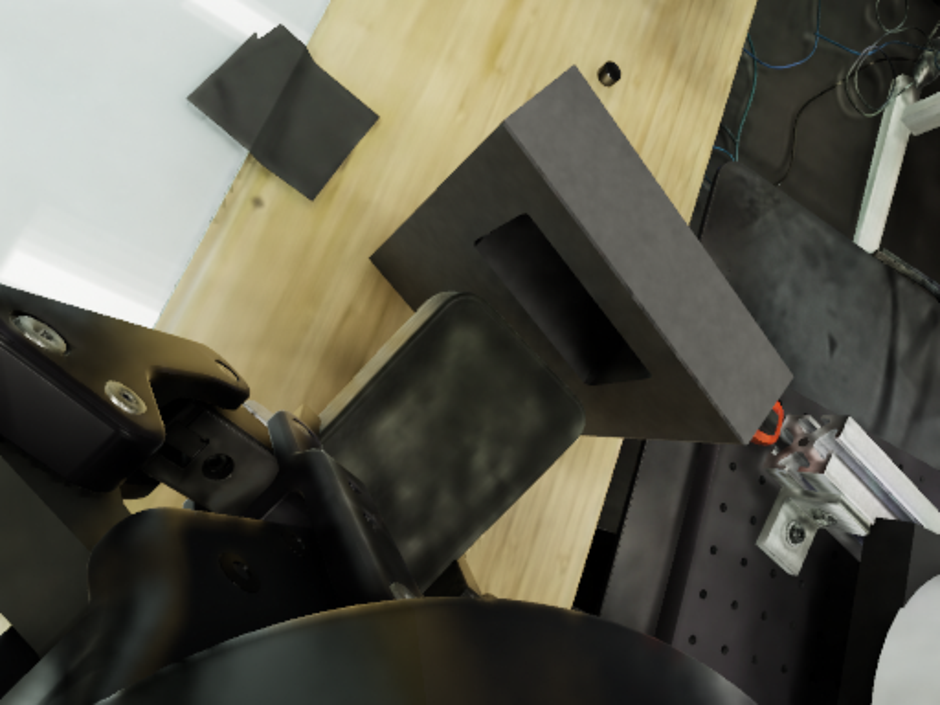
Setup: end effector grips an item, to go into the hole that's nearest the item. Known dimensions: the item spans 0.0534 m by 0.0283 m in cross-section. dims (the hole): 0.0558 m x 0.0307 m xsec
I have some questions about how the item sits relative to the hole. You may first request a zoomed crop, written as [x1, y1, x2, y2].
[290, 110, 810, 630]
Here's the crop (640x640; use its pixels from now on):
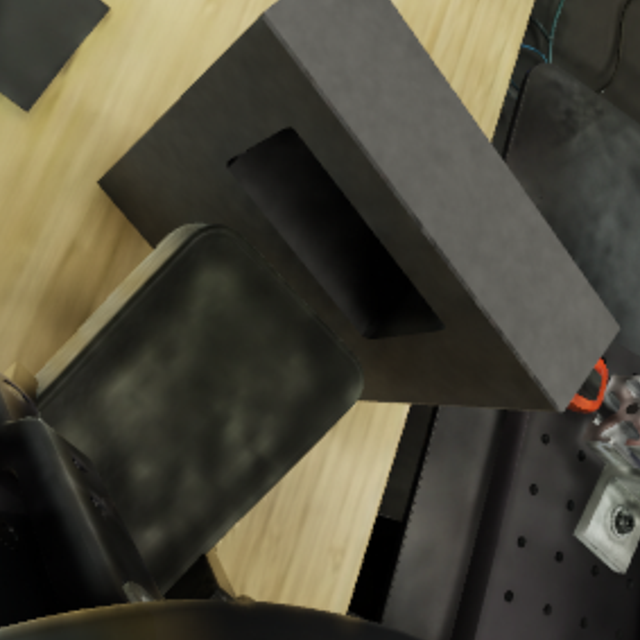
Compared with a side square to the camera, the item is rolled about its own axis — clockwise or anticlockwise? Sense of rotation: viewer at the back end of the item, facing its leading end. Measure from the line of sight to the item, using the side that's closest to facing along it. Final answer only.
clockwise
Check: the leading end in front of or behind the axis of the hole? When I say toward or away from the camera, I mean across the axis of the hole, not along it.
behind
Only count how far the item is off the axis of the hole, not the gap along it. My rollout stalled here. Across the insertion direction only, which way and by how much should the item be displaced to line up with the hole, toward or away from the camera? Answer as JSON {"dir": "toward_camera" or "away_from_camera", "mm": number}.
{"dir": "toward_camera", "mm": 10.4}
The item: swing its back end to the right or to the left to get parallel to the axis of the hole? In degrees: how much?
0°
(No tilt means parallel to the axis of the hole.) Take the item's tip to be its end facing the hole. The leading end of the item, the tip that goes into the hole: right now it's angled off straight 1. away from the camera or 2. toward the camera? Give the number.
2
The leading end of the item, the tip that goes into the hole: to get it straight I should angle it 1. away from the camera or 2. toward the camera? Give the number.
1
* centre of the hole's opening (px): [331, 243]
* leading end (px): [285, 289]
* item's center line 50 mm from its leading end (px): [130, 448]
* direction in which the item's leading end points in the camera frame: [0.70, -0.71, 0.10]
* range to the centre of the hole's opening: 16.0 cm
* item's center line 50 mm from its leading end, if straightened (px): [130, 448]
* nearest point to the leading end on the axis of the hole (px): [300, 275]
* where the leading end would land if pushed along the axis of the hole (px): [314, 259]
